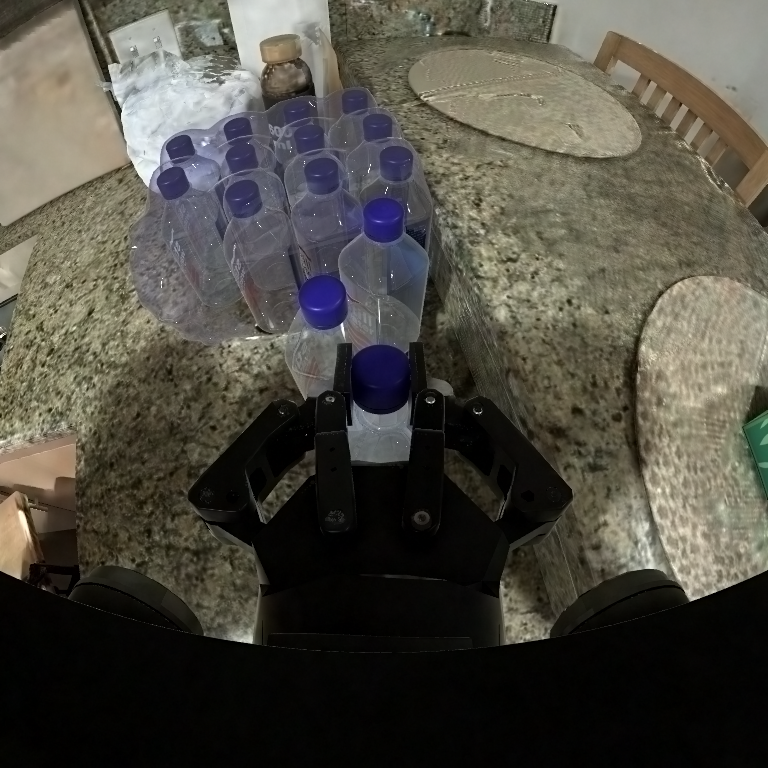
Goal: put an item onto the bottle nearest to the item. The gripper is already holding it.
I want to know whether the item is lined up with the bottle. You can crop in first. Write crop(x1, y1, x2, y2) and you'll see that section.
crop(330, 350, 430, 450)
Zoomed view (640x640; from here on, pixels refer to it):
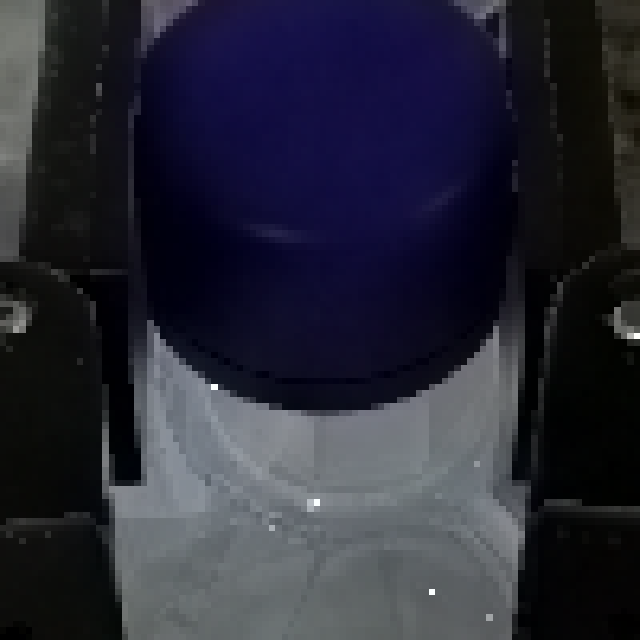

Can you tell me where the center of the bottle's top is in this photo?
(349, 285)

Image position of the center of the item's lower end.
(326, 262)

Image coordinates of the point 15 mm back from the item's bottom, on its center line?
(322, 134)

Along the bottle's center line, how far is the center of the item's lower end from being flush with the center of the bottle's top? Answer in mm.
6 mm

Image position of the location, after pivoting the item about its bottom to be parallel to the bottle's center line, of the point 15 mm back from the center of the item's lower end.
(324, 182)

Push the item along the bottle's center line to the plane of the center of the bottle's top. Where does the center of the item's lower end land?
(327, 293)

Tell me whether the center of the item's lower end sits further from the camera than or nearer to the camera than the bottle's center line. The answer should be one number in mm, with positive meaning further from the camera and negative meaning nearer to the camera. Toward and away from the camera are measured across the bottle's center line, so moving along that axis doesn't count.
-1

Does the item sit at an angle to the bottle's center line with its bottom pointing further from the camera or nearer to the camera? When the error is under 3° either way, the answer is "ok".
nearer
